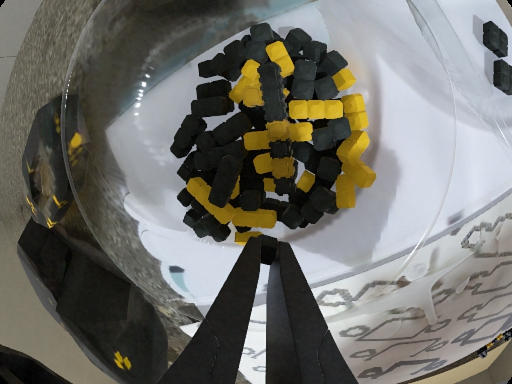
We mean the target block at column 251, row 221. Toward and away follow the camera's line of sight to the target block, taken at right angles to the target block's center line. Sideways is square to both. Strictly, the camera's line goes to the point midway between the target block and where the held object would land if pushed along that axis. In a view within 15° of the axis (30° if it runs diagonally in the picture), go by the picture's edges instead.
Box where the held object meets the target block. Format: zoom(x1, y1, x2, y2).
zoom(190, 160, 340, 310)
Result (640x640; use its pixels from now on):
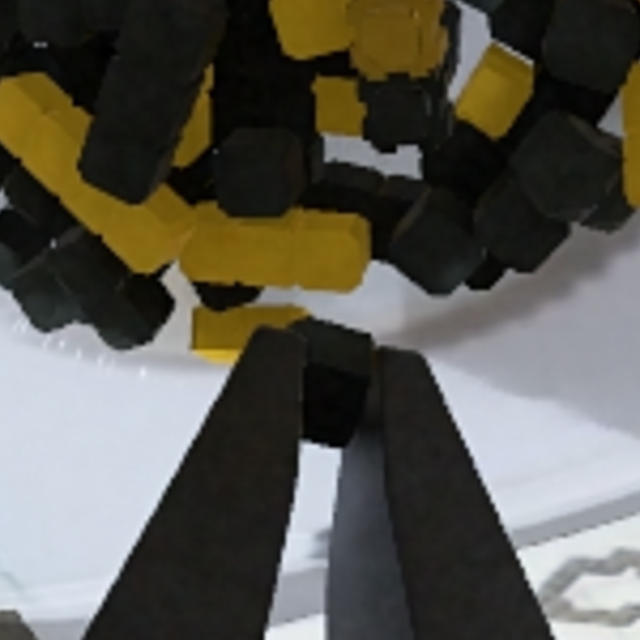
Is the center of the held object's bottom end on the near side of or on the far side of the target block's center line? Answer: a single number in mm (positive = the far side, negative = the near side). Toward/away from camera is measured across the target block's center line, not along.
-5.3
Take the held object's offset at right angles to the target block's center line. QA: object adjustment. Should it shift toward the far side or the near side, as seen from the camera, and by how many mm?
Far side, 5.3 mm
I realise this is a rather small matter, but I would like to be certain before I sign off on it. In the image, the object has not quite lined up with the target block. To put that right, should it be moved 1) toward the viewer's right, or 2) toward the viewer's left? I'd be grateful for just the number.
2
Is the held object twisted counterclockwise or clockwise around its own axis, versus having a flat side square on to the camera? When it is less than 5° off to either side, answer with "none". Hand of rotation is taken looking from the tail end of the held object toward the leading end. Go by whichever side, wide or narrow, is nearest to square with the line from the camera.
Clockwise
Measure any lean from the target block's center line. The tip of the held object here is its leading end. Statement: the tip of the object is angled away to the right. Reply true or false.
false
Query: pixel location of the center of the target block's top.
(263, 261)
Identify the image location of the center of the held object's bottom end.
(321, 360)
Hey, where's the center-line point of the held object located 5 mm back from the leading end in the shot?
(323, 396)
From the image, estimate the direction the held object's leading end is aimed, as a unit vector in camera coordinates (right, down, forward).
[0.01, -0.41, 0.91]
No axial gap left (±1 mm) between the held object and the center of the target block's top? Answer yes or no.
No
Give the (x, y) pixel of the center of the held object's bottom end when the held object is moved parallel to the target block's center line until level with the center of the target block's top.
(361, 263)
